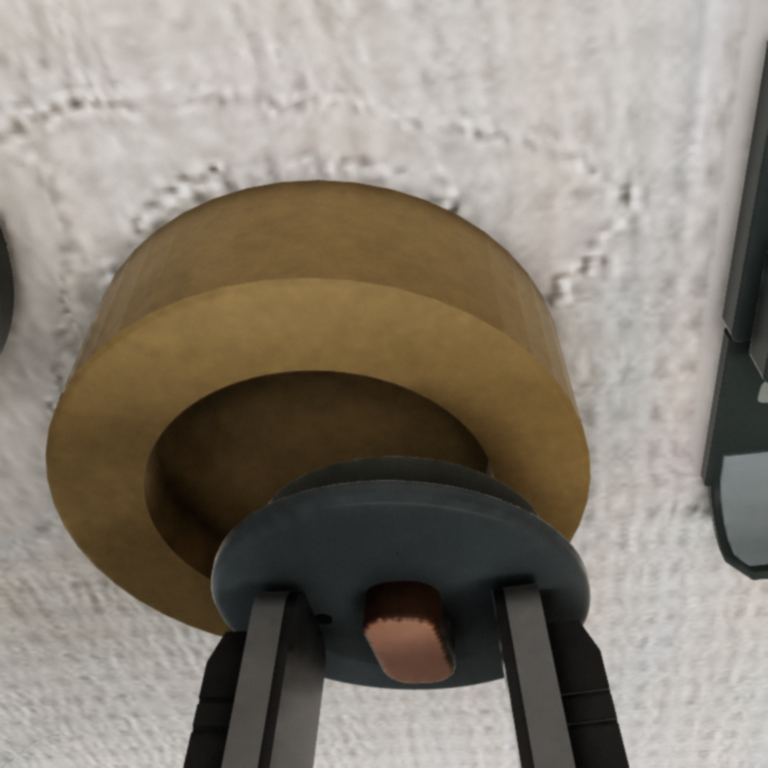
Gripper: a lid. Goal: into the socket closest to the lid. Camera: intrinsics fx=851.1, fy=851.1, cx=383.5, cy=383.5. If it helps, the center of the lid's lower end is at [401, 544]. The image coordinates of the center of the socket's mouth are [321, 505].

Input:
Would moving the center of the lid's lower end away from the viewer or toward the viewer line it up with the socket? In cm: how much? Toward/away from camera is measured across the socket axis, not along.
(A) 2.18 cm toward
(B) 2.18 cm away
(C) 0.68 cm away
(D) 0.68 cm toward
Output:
C

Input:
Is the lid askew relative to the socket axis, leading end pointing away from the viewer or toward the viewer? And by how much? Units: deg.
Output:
6.5° toward

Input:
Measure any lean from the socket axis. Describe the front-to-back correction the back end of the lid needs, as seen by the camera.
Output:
Leaning toward the camera

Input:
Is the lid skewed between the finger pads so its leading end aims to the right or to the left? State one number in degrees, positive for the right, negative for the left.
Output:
0.8

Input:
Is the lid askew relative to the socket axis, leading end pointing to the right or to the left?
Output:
right

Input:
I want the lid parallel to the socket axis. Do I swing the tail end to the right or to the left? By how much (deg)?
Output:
3.4° right

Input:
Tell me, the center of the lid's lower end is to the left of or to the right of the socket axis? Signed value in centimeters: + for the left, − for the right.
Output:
-1.46

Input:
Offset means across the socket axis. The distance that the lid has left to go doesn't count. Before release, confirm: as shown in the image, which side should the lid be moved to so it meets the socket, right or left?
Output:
Left

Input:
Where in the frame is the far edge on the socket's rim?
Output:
[324, 608]

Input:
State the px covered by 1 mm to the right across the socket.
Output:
5.3

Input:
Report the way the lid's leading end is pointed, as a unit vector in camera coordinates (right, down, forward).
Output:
[0.05, -0.73, 0.68]

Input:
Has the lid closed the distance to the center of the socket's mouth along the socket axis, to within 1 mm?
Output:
no

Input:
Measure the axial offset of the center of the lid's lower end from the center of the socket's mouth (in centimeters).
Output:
1.46

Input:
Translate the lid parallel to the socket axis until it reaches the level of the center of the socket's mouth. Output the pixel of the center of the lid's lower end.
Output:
[399, 481]
